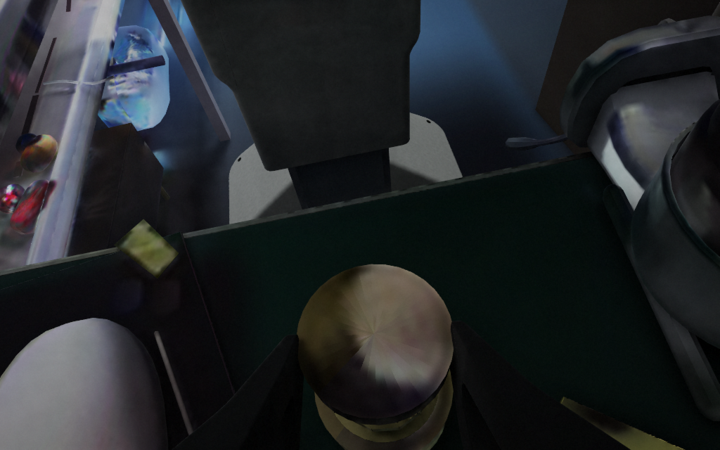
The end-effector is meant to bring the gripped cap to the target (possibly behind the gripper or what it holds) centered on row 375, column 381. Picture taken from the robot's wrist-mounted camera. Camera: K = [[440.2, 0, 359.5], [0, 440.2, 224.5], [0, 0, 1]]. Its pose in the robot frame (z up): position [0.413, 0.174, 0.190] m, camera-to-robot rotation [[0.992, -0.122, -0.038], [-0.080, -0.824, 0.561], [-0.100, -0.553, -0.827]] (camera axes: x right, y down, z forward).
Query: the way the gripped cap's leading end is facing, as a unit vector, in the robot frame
[0.00, 0.00, -1.00]
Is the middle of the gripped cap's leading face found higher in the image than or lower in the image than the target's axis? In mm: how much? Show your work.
Leading end at [376, 344], target at [381, 375]
Gap along the axis ≈ 39.2 mm
Pushed straight on, it lands at [384, 382]
Its miss has a component of 6.3 px toward the bottom of the picture
Scale that way ≈ 2.98 px/mm
Offset = 6.3 / 2.98 = 2.1 mm
=> 2.1 mm lower
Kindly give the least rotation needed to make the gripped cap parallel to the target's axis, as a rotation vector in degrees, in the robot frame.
[0, 0, 0]
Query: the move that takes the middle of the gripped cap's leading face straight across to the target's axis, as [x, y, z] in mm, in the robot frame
[-0.6, 2.2, 0.0]
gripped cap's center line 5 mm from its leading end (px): [374, 338]
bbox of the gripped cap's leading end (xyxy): [302, 277, 451, 425]
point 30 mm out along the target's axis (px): [375, 347]
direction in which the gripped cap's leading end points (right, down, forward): [0.10, 0.55, 0.83]
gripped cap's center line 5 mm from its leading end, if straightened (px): [374, 338]
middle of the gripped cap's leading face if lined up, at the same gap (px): [373, 337]
